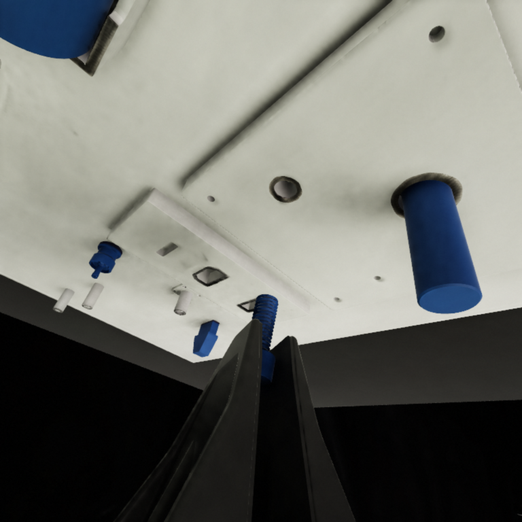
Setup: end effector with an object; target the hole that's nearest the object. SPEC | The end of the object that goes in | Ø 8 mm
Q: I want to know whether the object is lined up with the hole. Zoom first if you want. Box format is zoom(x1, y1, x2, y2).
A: zoom(130, 60, 380, 310)
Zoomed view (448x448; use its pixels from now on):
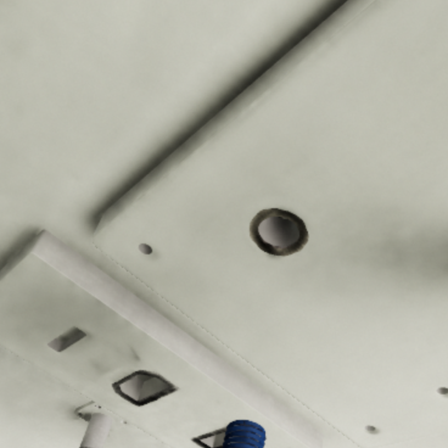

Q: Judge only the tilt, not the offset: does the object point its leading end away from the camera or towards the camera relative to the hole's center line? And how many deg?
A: 1° away

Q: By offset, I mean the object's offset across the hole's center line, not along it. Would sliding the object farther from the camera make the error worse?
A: Yes

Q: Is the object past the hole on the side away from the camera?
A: Yes
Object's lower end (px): [246, 430]
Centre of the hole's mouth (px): [278, 233]
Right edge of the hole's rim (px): [299, 237]
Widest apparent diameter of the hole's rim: 42 px
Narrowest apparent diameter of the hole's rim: 32 px
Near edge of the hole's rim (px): [281, 216]
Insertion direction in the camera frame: [0.20, -0.80, 0.57]
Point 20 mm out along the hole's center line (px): [262, 303]
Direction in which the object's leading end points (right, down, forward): [0.19, -0.79, 0.58]
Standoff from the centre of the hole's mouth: 38.7 mm
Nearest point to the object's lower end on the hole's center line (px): [244, 382]
